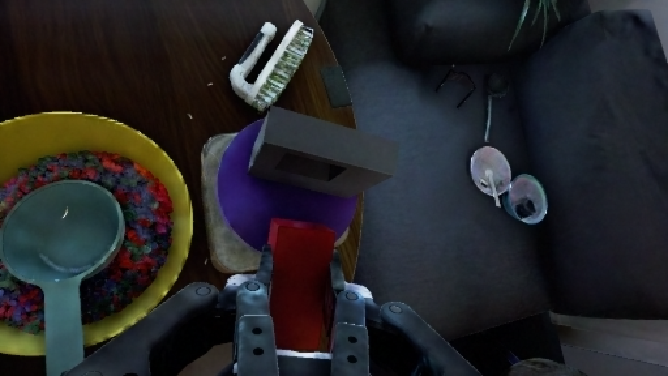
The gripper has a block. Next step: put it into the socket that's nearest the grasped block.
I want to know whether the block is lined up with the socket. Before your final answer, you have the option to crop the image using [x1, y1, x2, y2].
[190, 96, 470, 376]
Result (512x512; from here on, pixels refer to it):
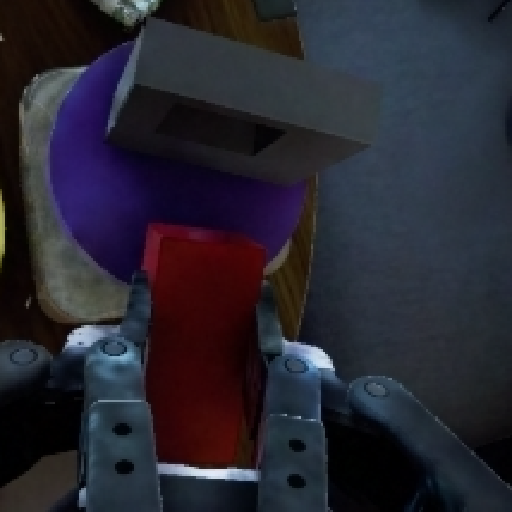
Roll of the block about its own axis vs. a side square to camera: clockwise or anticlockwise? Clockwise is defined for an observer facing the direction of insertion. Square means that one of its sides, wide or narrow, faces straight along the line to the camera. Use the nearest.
Clockwise
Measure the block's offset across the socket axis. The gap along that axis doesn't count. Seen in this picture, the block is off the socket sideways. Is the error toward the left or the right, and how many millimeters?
Toward the right, 2 mm
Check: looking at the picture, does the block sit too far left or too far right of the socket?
Too far right
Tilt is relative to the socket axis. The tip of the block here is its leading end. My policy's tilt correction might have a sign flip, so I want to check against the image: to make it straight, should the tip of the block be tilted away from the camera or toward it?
The tip should be tilted away from the camera.
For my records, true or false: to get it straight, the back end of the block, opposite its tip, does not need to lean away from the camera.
True
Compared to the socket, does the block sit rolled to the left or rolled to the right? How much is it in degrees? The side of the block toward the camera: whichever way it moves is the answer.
0 deg
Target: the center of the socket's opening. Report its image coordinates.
(217, 132)
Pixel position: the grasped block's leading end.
(205, 234)
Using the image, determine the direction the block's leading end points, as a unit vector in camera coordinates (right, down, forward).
[0.15, -0.99, -0.02]
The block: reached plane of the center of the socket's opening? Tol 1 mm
No
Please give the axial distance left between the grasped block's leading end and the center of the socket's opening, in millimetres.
30
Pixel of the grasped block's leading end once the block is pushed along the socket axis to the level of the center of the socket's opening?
(223, 132)
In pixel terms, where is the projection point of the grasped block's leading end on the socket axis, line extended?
(199, 233)
